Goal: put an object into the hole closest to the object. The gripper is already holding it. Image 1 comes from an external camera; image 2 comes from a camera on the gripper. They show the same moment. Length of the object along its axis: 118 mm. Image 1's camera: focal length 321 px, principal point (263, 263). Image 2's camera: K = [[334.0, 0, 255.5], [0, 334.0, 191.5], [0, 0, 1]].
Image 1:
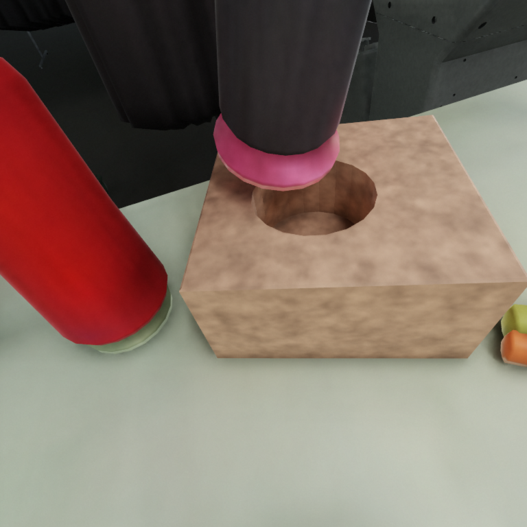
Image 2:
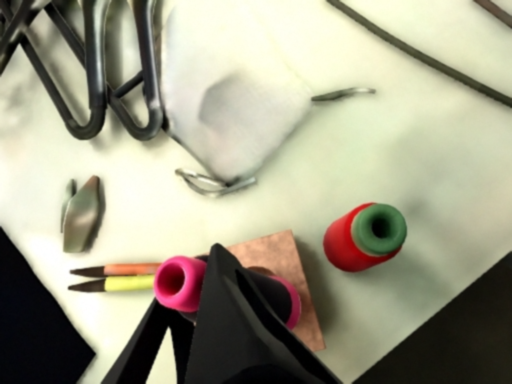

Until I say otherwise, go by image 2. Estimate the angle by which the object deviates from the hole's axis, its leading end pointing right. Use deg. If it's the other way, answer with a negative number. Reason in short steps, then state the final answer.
Leading end at (272, 307)
50 mm back along its center line: (240, 300)
If it were straight, that would be at (265, 316)
The difference has a component of 25.6 px left
At about 1.84 px/mm, that's 25.6 / 1.84 = 13.9 mm
Its tail end leans asin(13.9 / 50) = 16° that way, so its leading end points right
So: 16

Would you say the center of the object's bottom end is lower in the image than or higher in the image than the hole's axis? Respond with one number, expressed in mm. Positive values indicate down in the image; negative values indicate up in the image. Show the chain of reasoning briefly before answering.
Leading end at (272, 307), hole at (255, 294)
Gap along the axis ≈ 13.1 mm
Pushed straight in, it lands at (273, 305)
Its miss has a component of 10.2 px down in the image
Scale that way ≈ 1.46 px/mm
Offset = 10.2 / 1.46 = 7.0 mm
So: 7.0

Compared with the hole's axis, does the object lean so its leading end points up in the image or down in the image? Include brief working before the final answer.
Leading end at (272, 307)
50 mm back along its center line: (240, 300)
If it were straight, that would be at (265, 316)
The difference has a component of 15.1 px up in the image
At about 1.96 px/mm, that's 15.1 / 1.96 = 7.7 mm
Its tail end leans asin(7.7 / 50) = 9° that way, so its leading end points down in the image
So: Down

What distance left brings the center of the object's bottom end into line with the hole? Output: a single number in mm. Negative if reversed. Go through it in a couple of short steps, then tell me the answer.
Leading end at (272, 307), hole at (255, 294)
Gap along the axis ≈ 13.1 mm
Pushed straight in, it lands at (273, 305)
Its miss has a component of 18.7 px right
Scale that way ≈ 1.39 px/mm
Offset = 18.7 / 1.39 = 13.5 mm
So: 13.5
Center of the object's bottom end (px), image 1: (276, 144)
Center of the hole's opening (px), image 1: (312, 193)
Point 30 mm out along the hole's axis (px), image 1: (310, 103)
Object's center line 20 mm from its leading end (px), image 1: (285, 88)
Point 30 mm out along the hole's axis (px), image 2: (249, 297)
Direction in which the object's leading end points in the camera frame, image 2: [0.39, 0.37, 0.84]
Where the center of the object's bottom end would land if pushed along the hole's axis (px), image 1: (280, 177)
